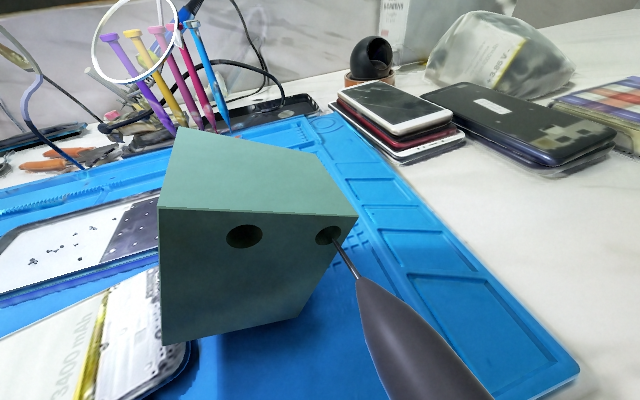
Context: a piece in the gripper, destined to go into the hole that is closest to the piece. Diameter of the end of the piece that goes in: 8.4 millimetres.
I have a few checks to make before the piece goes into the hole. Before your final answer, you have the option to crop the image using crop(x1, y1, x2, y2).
crop(260, 190, 390, 320)
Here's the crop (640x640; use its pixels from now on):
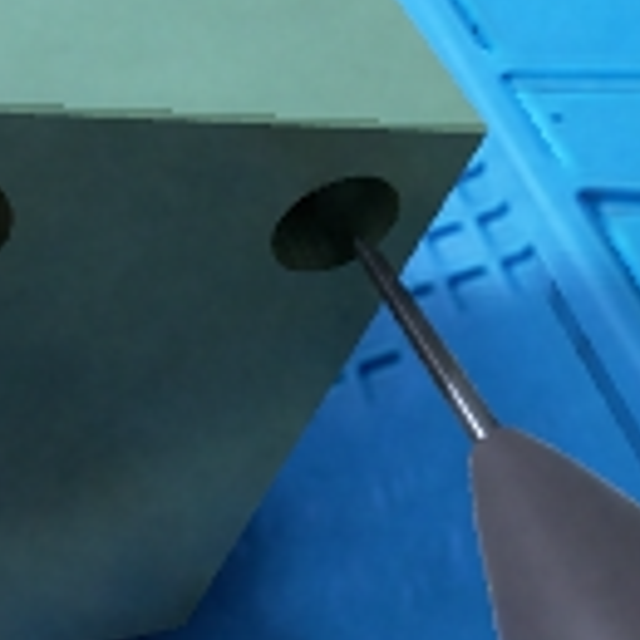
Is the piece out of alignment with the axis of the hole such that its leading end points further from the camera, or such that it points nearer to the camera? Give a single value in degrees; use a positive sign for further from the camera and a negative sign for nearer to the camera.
19
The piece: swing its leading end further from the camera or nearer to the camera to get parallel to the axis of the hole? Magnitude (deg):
19° nearer
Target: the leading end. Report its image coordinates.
[356, 236]
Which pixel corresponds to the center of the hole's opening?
[336, 225]
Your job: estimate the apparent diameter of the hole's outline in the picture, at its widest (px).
140
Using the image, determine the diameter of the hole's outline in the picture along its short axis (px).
81
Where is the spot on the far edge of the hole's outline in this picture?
[354, 260]
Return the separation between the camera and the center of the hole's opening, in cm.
8.2 cm
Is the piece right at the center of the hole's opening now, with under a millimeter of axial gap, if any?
Yes
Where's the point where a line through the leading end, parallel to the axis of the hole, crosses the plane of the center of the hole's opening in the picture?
[352, 229]
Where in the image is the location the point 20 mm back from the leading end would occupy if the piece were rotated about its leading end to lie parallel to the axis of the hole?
[481, 472]
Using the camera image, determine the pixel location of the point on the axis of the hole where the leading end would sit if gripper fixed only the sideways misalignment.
[340, 233]
